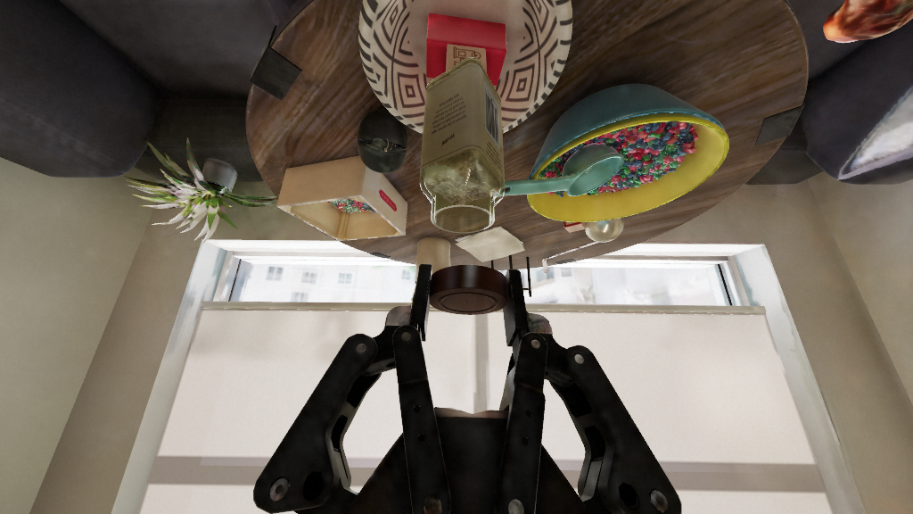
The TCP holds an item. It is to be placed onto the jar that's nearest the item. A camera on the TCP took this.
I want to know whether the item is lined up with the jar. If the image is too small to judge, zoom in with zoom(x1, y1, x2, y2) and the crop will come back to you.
zoom(390, 170, 560, 340)
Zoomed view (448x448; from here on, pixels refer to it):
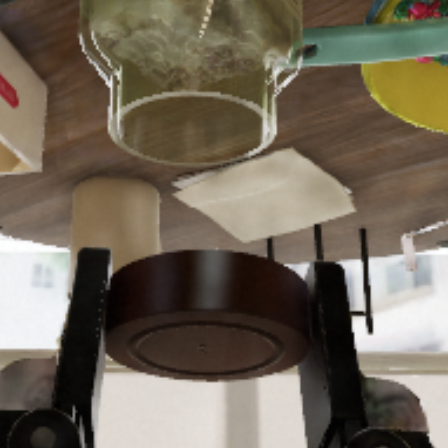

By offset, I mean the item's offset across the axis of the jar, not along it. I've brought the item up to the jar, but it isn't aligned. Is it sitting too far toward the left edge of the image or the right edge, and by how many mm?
The right edge, 3.4 mm

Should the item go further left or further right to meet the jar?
left

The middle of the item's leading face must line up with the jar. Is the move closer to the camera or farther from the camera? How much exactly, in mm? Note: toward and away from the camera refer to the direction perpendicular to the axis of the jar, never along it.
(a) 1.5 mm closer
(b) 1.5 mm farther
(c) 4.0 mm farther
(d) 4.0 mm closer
d

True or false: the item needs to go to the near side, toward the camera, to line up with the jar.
True

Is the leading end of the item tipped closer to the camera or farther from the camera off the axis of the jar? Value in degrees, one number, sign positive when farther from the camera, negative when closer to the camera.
10

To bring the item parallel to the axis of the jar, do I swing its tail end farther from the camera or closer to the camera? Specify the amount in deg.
Farther, 10 deg

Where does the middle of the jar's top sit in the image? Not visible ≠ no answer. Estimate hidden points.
(192, 132)

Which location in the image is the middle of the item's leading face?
(206, 296)

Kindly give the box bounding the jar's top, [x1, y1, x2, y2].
[109, 90, 276, 166]

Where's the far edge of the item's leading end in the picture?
(204, 333)

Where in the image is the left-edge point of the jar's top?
(108, 132)

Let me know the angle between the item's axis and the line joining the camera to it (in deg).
67 deg

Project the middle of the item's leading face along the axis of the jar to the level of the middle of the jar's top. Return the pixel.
(206, 140)

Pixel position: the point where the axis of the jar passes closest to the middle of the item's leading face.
(190, 291)

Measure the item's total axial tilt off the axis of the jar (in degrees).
11 deg
